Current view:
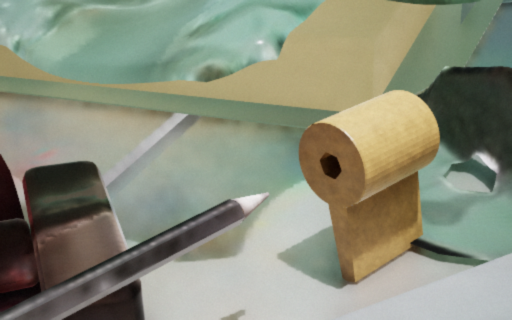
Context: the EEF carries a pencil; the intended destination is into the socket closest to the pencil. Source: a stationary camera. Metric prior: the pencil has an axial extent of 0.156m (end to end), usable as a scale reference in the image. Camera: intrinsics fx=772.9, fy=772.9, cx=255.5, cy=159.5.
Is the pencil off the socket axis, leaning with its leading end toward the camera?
no
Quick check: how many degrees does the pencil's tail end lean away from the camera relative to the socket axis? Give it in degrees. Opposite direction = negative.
-2
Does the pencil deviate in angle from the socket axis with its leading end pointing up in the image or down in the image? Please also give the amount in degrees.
up, 1°
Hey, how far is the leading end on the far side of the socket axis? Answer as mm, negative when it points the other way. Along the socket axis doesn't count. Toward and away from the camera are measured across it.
-1.5
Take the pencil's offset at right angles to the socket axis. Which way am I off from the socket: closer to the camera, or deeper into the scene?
Closer to the camera.
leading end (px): x=268, y=194
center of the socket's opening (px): x=330, y=165
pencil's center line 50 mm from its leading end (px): x=119, y=270
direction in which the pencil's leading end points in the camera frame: [0.70, -0.33, 0.63]
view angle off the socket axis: 48°
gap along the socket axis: 26.4 mm
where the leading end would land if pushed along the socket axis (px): x=333, y=163
